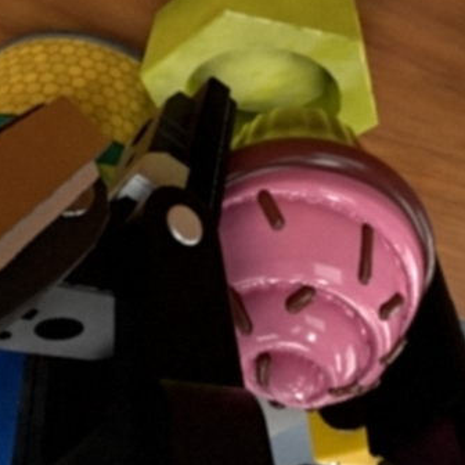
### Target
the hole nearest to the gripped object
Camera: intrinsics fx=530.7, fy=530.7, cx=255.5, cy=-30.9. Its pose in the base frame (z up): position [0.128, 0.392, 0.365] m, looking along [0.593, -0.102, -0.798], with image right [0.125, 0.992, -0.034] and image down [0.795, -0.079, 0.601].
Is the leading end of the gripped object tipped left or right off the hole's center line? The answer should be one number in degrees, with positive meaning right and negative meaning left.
1
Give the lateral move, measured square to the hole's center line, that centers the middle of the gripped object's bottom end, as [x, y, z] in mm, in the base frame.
[-7.3, -8.1, 0.0]
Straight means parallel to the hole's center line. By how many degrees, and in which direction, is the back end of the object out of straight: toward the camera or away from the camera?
17°, toward the camera
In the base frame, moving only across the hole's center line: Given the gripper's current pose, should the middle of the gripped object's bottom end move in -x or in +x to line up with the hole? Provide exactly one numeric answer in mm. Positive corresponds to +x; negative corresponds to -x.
-7
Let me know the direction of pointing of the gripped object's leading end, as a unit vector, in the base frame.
[0.30, -0.01, -0.95]
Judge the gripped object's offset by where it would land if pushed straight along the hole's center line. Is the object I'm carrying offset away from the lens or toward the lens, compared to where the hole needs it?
It's offset away from the lens.
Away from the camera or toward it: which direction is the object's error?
Away from the camera.
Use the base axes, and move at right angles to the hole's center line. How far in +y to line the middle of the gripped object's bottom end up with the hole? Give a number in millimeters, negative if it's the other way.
-8
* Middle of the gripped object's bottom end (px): (297, 162)
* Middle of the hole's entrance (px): (262, 102)
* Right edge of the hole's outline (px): (342, 103)
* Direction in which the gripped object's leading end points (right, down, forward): [0.06, -0.33, 0.94]
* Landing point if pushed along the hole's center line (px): (296, 119)
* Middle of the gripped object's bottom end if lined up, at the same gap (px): (260, 145)
